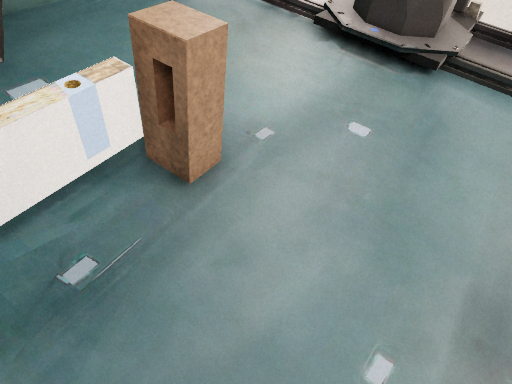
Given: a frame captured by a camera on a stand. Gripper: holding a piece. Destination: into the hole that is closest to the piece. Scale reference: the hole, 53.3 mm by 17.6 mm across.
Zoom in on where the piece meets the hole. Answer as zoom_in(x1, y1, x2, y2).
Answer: zoom_in(0, 0, 250, 250)
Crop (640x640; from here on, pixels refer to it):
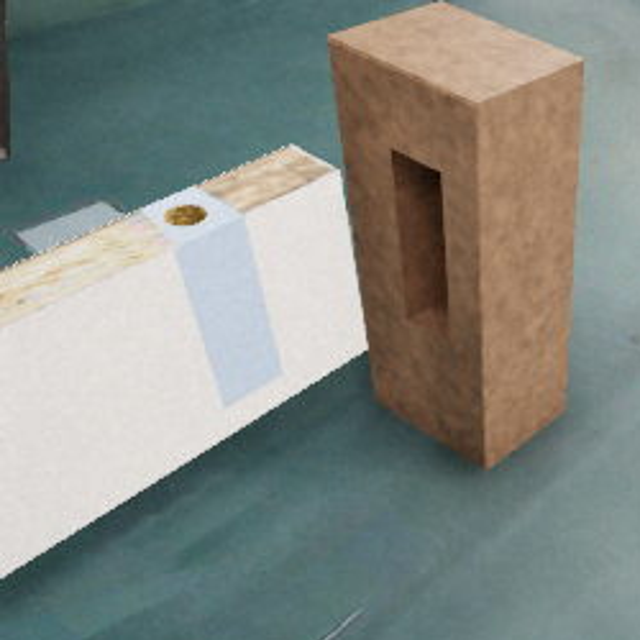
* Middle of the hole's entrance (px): [422, 252]
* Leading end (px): [332, 253]
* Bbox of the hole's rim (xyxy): [390, 147, 450, 345]
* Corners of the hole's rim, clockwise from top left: [390, 147], [440, 172], [450, 345], [406, 320]
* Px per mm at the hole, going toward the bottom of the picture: 3.9
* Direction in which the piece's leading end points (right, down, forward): [0.58, -0.56, 0.59]
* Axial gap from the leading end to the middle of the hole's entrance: 0.0252 m
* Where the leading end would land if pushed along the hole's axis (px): [406, 217]

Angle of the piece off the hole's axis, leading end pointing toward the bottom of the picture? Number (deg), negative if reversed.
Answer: -1.7

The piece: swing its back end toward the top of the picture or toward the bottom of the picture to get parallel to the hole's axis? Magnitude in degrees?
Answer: Up, 1.7°

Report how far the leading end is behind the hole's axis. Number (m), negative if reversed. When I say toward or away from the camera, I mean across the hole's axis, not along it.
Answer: -0.0014

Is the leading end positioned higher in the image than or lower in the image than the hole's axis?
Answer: Higher
